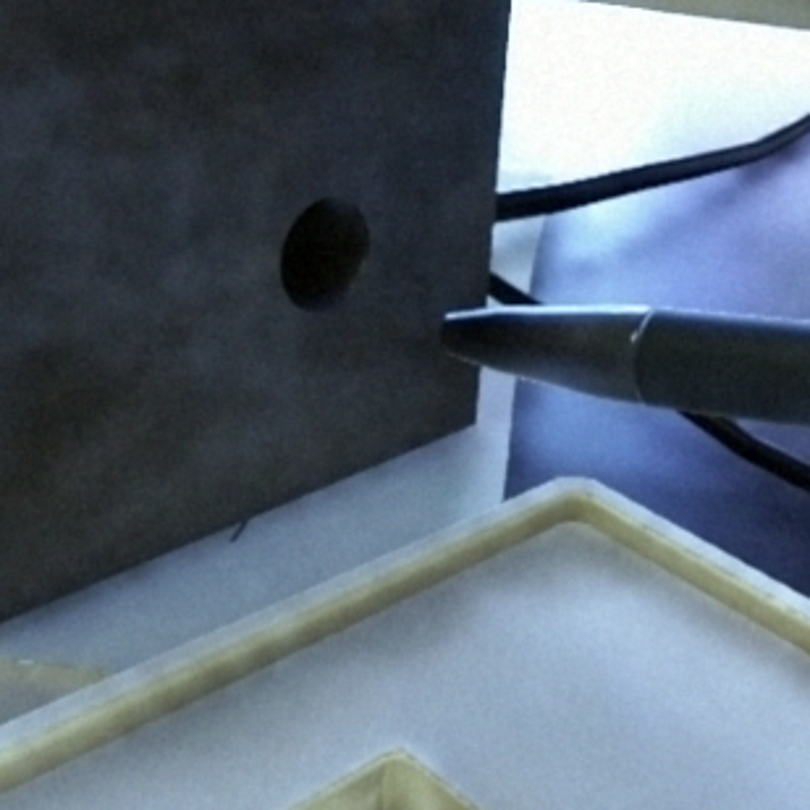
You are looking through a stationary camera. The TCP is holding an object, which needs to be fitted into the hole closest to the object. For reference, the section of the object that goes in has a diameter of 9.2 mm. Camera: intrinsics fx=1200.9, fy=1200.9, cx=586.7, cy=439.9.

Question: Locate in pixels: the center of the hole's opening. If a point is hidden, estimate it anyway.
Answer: [326, 255]

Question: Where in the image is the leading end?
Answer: [450, 334]

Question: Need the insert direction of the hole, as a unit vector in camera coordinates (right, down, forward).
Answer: [-0.79, -0.35, 0.49]

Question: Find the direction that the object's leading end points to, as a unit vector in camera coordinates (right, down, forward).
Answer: [-0.90, -0.14, 0.41]

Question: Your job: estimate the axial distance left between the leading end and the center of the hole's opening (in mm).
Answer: 19.0

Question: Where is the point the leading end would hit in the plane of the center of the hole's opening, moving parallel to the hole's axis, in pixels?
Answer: [319, 279]

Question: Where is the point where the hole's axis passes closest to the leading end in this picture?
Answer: [459, 308]

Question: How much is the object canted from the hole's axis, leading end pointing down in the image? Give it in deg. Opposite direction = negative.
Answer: 14

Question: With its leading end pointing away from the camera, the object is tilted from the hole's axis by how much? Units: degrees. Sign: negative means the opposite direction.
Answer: -5

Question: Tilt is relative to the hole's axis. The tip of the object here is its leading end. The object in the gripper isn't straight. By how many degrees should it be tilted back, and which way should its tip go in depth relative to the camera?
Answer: 5°, tip away from the camera
